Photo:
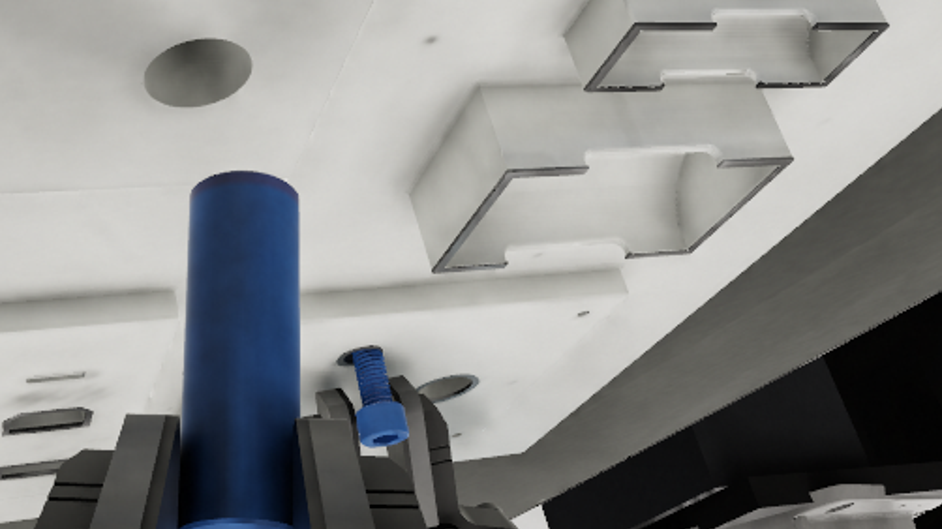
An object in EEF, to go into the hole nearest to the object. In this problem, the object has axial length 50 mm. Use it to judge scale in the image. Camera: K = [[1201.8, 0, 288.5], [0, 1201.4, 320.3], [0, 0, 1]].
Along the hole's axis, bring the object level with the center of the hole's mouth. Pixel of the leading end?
(214, 71)
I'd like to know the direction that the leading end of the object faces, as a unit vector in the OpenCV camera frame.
[0.00, -0.92, 0.40]
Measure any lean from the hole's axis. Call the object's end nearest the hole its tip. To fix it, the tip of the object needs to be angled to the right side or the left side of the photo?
It needs to be angled to the left side.
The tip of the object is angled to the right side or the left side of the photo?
It is angled to the right side.
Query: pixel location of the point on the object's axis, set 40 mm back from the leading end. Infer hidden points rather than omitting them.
(238, 461)
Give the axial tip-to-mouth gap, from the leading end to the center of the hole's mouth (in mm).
22.6 mm
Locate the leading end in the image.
(244, 196)
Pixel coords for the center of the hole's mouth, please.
(198, 75)
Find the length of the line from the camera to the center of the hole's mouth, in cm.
18.8 cm
